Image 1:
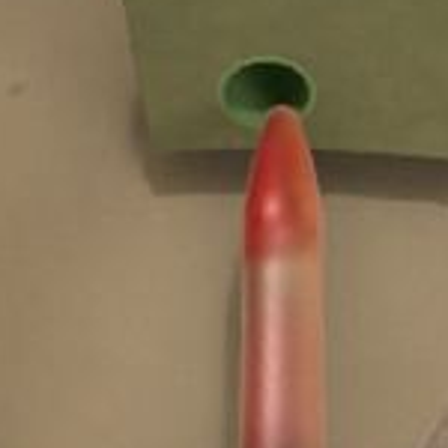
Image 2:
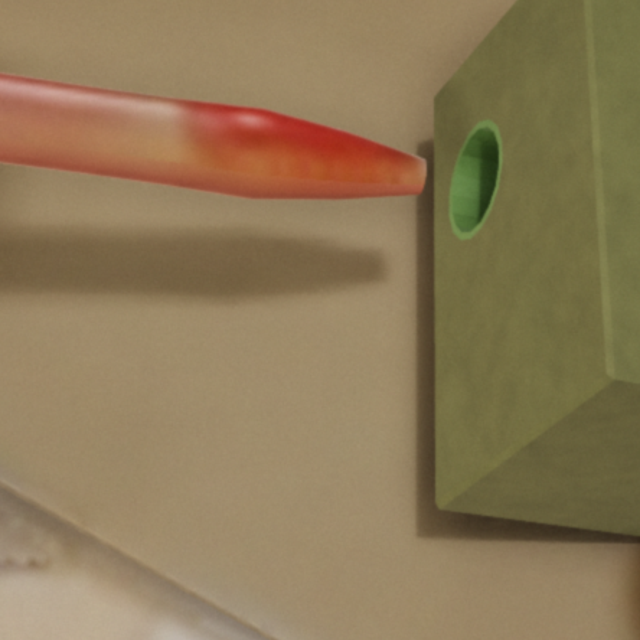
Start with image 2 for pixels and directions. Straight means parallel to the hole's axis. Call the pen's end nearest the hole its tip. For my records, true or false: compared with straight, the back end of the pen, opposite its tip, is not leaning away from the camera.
False
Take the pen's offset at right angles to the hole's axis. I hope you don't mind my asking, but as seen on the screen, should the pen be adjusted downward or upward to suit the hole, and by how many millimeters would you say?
Upward, 1.1 mm
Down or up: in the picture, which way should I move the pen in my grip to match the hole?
up
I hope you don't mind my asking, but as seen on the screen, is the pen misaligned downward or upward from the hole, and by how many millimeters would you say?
Downward, 1.1 mm
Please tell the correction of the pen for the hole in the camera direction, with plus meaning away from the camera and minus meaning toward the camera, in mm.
+2.8 mm
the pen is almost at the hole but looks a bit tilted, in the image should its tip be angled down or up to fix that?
its tip should be angled down.
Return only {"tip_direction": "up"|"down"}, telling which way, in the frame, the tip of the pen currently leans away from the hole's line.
{"tip_direction": "up"}
